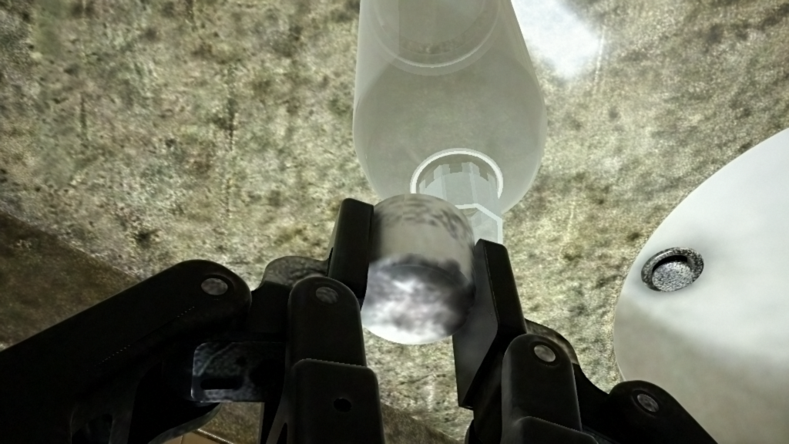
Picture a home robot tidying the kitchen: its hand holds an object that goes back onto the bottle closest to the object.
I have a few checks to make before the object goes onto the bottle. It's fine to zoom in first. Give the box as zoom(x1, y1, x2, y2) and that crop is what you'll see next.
zoom(280, 30, 620, 370)
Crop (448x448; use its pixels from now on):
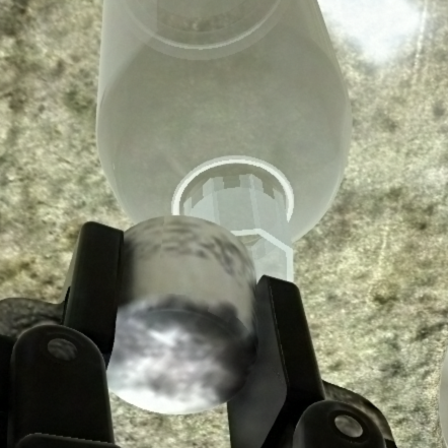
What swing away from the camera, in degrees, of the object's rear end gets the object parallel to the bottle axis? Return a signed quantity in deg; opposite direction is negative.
2
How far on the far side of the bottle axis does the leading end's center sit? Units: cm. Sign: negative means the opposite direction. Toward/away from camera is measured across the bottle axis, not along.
-1.41
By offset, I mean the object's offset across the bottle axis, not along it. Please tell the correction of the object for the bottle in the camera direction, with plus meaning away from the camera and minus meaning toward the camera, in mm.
+14.1 mm
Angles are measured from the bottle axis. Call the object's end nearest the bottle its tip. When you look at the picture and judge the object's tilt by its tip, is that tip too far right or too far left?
The tip is too far right.
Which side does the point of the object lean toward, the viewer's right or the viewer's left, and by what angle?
The viewer's right, 4°
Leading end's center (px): [179, 278]
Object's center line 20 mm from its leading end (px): [173, 354]
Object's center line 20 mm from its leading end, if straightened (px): [182, 357]
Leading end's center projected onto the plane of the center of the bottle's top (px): [176, 223]
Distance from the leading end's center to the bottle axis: 1.87 cm
